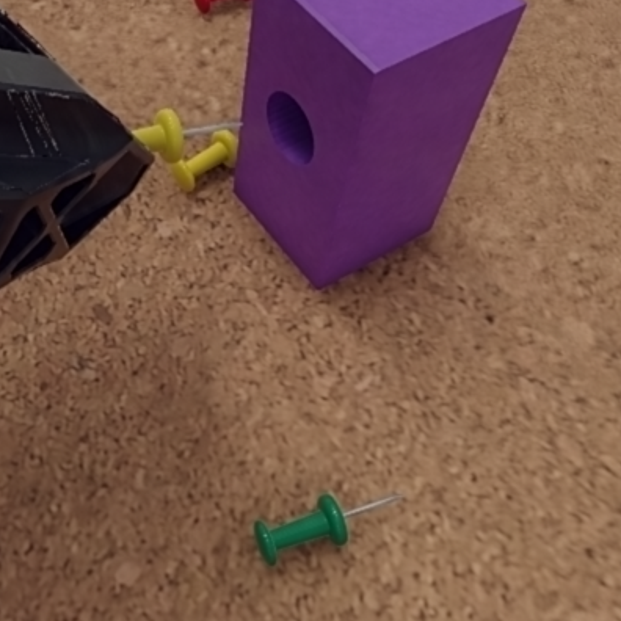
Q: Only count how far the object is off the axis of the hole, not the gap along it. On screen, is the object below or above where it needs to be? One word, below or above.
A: above

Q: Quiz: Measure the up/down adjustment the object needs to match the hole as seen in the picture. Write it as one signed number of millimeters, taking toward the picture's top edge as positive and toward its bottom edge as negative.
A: -3.7 mm

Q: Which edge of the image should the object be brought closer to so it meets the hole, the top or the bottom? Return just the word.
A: bottom

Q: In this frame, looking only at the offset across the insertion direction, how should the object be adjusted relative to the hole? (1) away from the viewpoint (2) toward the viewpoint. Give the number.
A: 1

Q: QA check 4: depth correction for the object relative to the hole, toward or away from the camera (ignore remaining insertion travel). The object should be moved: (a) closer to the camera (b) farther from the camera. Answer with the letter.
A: b

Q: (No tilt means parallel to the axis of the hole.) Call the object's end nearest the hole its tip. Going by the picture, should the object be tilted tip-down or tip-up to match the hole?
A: tip-up

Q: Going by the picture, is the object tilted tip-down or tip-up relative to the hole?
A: tip-down
